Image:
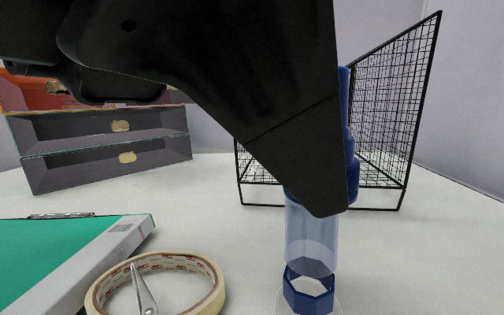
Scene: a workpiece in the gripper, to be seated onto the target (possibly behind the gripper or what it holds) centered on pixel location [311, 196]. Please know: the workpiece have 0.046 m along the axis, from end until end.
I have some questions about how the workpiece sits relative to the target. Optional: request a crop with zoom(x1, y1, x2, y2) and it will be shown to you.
zoom(270, 130, 400, 260)
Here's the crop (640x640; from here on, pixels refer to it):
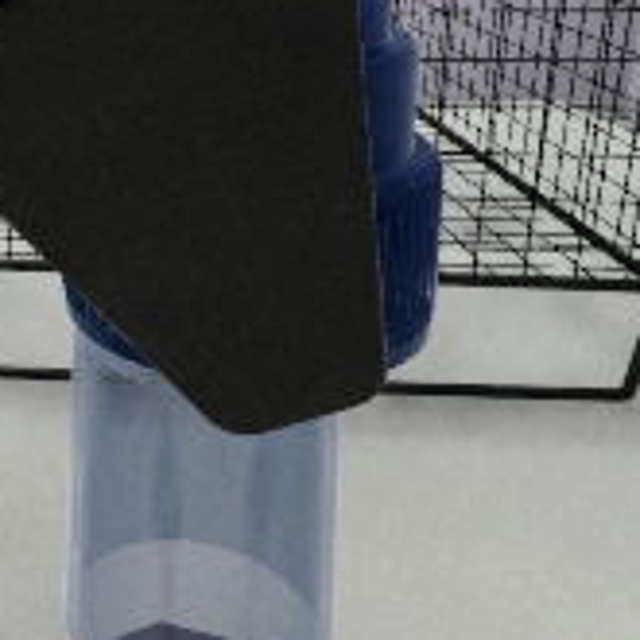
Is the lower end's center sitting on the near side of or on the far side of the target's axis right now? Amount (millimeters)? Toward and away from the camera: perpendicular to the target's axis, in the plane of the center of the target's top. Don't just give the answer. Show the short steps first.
Lower end at (238, 303), target at (204, 326)
Gap along the axis ≈ 0.9 mm
Pushed straight on, it lands at (237, 313)
Its miss has a component of 16.4 px to the far side
Scale that way ≈ 5.47 px/mm
Offset = 16.4 / 5.47 = 3.0 mm
Final answer: Far side, 3.0 mm
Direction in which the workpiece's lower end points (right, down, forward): [0.07, 0.96, 0.26]
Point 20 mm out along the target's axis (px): (213, 82)
